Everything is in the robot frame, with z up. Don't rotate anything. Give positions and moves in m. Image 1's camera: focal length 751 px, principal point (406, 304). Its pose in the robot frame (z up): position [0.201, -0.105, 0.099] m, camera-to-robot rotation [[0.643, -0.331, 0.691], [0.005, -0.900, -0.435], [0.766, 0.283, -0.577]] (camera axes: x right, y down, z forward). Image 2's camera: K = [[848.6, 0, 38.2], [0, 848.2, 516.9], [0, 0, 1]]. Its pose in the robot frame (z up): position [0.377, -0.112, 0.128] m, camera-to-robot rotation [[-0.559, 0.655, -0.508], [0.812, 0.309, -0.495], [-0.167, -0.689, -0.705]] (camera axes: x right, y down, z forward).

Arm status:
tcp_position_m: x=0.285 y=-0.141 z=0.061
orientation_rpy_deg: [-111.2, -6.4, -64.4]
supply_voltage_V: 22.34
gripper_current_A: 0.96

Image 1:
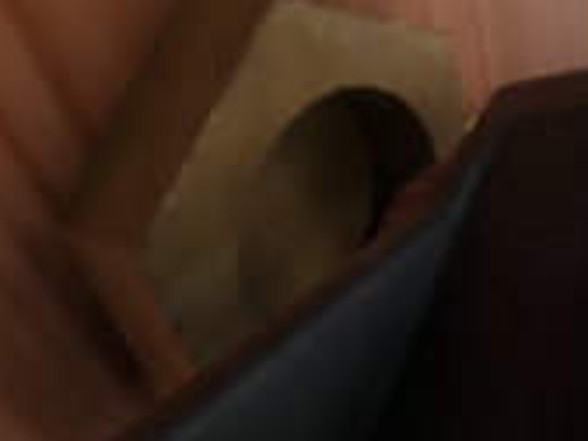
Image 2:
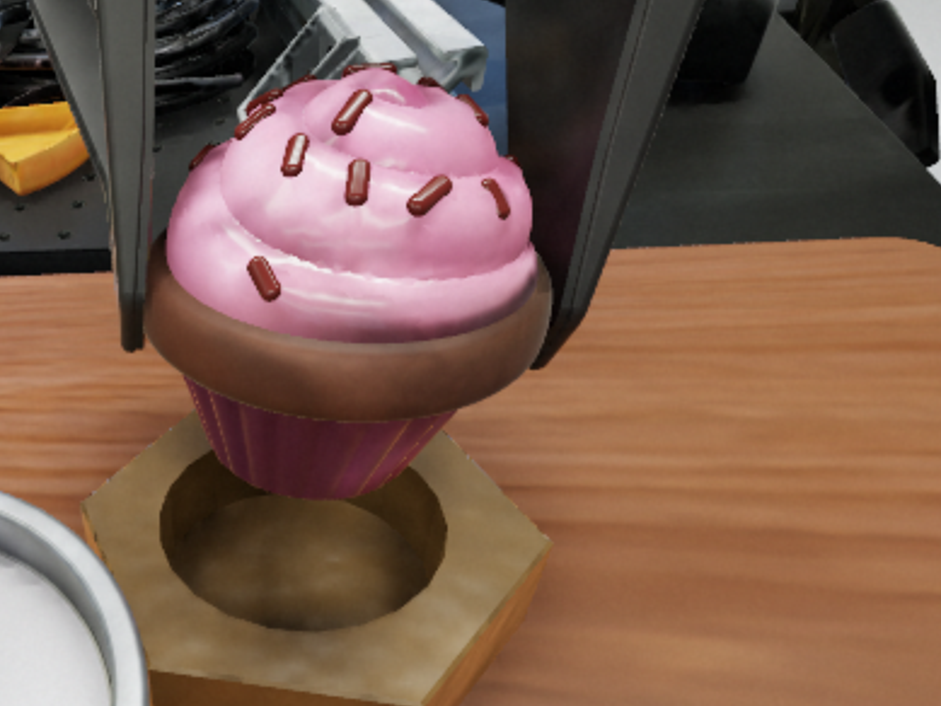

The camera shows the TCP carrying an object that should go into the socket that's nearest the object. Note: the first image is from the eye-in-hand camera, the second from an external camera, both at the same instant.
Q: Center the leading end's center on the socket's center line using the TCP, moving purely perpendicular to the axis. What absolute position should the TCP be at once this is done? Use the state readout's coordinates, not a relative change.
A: x=0.285 y=-0.141 z=0.061

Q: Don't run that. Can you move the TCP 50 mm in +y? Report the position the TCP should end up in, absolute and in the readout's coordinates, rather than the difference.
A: x=0.285 y=-0.091 z=0.061
